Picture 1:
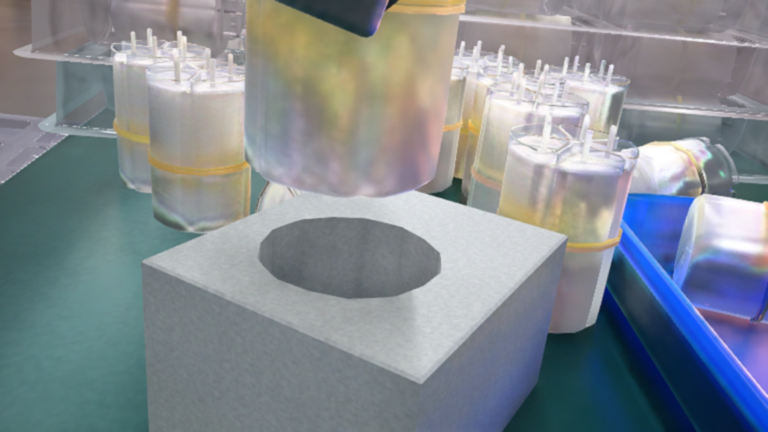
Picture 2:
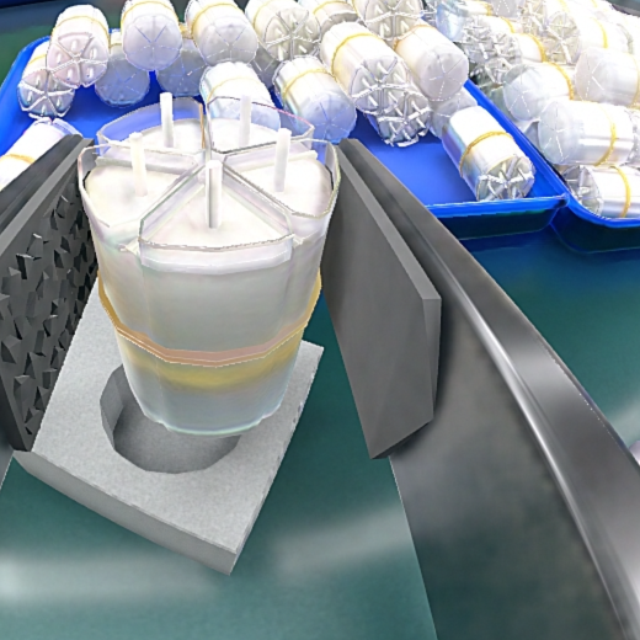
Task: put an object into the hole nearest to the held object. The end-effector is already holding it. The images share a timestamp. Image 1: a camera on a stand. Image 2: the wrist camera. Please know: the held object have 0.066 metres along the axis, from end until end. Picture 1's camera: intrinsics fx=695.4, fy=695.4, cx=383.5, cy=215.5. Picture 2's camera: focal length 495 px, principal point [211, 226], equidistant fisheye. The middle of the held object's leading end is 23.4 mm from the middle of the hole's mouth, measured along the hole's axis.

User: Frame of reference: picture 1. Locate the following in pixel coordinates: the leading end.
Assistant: [341, 166]

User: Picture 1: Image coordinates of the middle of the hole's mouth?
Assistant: [350, 252]

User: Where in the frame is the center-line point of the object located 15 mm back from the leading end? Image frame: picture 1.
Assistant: [347, 93]

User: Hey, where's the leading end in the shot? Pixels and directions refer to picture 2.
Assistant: [209, 368]

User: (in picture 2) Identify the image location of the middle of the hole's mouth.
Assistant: [173, 404]

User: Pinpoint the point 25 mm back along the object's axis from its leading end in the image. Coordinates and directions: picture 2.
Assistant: [209, 302]

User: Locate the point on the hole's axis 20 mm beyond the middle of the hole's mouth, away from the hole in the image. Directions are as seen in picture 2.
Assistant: [169, 368]

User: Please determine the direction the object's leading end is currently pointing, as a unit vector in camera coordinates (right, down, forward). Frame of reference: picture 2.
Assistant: [0.00, 0.74, 0.67]

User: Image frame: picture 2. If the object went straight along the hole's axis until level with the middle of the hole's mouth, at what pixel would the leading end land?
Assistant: [208, 412]

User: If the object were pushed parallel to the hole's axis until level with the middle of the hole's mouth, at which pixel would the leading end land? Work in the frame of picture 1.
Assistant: [333, 270]

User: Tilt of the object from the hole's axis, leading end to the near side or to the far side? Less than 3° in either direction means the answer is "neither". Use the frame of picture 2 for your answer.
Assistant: neither

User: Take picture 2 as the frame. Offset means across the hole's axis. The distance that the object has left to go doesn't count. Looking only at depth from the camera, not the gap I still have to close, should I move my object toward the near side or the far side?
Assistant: Toward the far side.

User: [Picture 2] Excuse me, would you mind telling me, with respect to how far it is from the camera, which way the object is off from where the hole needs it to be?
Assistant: Too near the camera

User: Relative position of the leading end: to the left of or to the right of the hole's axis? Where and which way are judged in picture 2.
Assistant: Right

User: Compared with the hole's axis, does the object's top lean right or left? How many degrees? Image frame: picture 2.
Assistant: 0°

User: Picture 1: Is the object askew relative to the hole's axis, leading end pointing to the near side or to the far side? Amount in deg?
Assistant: 0°
